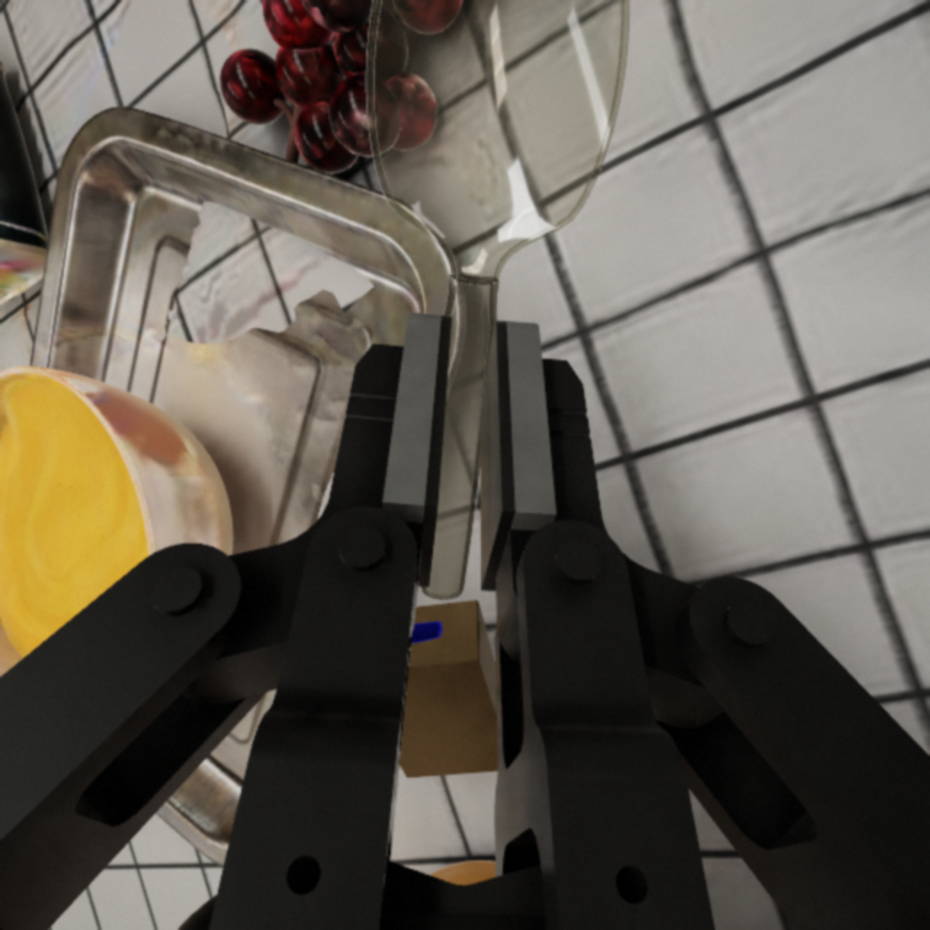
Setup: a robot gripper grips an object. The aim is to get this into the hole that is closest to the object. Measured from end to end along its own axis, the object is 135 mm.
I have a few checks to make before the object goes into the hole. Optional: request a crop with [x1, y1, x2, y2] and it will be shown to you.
[320, 480, 500, 660]
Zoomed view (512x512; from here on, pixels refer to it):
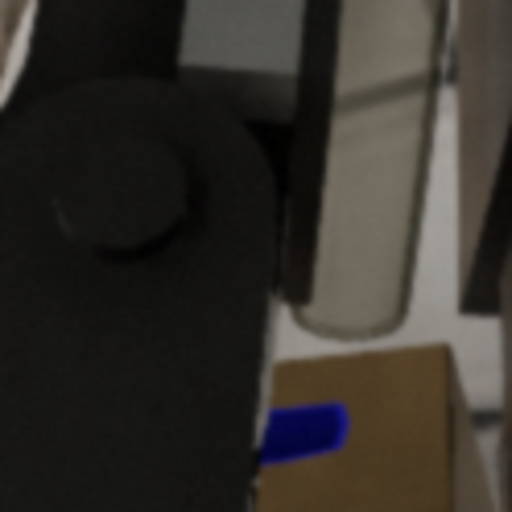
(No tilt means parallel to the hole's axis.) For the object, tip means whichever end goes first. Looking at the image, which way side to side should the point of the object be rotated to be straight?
Right
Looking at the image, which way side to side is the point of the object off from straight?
Left
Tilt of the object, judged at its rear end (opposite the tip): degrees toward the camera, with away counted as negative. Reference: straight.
8°
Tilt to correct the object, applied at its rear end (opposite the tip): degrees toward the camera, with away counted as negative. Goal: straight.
-8°
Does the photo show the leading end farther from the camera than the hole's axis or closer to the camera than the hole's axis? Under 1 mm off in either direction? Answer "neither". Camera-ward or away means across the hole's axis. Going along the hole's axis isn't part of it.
Farther
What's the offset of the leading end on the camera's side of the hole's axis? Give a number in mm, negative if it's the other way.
-5.5
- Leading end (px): (346, 340)
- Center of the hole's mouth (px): (261, 437)
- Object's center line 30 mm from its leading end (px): (367, 110)
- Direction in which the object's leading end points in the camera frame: [-0.08, 0.72, 0.69]
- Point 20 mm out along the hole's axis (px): (199, 289)
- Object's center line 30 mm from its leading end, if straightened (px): (265, 100)
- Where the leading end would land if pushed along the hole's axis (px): (347, 345)
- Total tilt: 15 deg
